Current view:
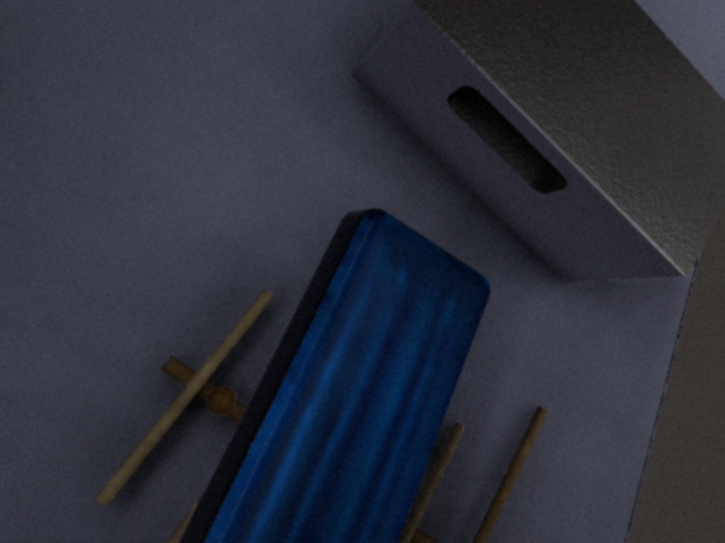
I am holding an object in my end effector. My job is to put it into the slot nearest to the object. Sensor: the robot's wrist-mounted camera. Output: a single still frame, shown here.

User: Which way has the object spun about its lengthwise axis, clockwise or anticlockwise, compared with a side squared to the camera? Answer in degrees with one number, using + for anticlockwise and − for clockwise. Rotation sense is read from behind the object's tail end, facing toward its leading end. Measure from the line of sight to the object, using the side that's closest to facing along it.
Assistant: -32
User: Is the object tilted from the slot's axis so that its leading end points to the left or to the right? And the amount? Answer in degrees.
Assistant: 14 deg left
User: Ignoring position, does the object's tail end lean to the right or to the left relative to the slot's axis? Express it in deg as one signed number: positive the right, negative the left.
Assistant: 14
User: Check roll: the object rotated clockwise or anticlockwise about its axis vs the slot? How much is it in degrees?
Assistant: 14 deg clockwise
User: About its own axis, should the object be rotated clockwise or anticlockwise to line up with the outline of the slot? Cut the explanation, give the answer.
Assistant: Anticlockwise
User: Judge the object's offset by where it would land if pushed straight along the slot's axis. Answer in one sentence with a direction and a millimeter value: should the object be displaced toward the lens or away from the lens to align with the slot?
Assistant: It should be displaced 9 mm away from the lens.
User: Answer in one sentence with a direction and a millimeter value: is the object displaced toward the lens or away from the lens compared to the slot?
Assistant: It is displaced 9 mm toward the lens.
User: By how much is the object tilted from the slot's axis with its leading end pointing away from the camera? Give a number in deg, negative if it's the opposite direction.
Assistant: -2
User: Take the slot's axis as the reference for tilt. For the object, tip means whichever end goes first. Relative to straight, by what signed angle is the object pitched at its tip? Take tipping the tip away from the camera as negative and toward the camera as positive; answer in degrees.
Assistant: +2°
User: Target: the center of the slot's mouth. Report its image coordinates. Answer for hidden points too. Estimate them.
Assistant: (506, 142)
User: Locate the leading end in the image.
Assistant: (424, 243)
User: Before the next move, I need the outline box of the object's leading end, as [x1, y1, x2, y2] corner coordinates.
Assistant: [345, 201, 499, 281]
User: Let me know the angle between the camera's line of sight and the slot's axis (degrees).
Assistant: 60
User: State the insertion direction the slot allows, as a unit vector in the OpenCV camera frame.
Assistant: [0.56, -0.70, 0.44]
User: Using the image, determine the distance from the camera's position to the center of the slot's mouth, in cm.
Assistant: 12.4 cm
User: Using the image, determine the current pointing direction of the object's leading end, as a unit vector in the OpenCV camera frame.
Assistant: [0.36, -0.84, 0.41]
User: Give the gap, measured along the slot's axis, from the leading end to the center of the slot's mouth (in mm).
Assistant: 30
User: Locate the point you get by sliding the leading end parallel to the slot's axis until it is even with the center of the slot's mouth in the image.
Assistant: (518, 121)
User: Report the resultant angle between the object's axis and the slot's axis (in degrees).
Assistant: 14
